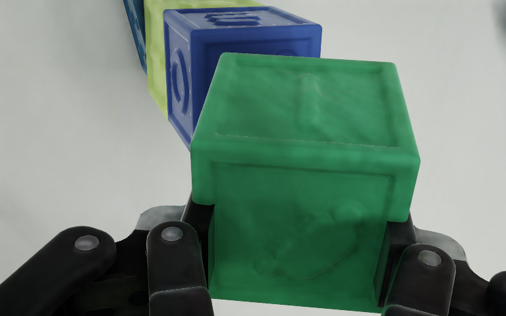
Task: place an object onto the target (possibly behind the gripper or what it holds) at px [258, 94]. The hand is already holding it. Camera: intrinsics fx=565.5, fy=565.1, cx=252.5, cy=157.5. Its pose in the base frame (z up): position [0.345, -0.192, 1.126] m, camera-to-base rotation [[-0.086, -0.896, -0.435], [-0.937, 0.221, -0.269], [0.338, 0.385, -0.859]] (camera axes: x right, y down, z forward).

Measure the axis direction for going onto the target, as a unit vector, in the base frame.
[0.00, 0.00, -1.00]
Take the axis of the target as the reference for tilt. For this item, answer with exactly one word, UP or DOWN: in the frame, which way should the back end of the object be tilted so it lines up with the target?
UP
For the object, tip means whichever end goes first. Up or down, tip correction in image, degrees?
Down 10°
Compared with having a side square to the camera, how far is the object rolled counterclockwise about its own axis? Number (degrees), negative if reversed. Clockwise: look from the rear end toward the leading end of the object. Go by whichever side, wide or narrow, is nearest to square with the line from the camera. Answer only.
-2
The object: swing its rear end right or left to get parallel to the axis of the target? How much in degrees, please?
25 deg right
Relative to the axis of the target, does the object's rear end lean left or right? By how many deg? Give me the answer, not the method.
25 deg left
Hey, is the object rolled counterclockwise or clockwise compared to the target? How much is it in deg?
1 deg counterclockwise
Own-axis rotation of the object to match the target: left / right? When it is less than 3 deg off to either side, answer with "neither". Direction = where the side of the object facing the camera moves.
neither
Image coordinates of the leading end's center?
(301,129)
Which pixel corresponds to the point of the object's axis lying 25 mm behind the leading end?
(299,172)
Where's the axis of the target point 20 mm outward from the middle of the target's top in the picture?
(277,110)
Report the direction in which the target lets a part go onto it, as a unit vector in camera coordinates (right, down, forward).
[-0.34, -0.38, 0.86]
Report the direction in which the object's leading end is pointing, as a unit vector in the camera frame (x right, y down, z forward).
[0.09, -0.56, 0.82]
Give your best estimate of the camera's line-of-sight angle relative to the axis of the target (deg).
27
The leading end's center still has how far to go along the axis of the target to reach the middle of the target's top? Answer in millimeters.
41 mm
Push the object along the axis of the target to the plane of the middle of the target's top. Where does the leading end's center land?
(258,94)
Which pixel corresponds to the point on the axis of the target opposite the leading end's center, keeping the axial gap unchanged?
(301,129)
